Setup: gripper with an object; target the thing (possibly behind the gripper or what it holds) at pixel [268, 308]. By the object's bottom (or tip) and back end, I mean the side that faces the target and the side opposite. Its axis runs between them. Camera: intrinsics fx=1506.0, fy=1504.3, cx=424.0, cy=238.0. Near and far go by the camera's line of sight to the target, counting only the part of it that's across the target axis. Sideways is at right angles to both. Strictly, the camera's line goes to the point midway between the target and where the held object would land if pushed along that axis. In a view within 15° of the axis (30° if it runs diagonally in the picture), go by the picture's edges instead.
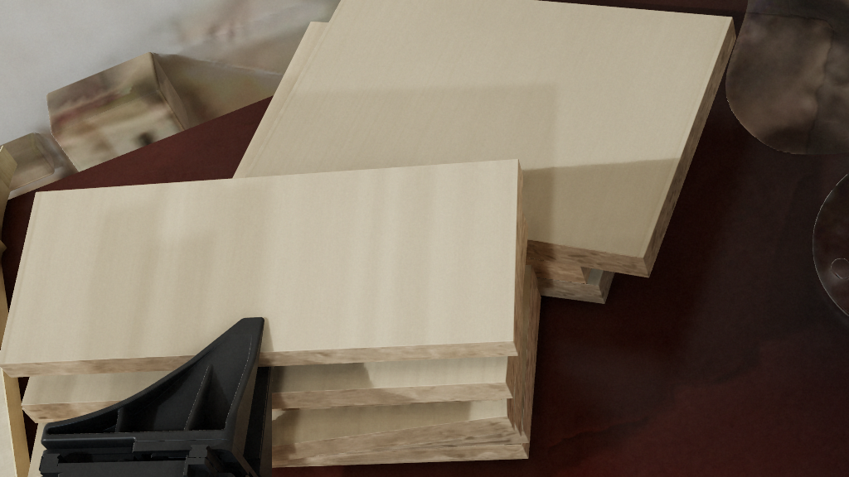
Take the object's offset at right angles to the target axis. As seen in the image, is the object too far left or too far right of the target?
Too far right
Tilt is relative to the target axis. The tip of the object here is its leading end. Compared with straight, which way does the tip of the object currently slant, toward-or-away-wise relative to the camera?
Away from the camera
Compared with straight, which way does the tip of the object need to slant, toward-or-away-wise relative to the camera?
Toward the camera
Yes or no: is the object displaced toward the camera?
No
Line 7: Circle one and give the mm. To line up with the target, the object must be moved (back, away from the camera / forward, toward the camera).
Forward, toward the camera, 2.6 mm
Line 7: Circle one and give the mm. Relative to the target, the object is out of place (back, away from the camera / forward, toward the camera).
Back, away from the camera, 2.6 mm
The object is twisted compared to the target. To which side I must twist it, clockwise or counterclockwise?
Clockwise
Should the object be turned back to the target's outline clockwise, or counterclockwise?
clockwise
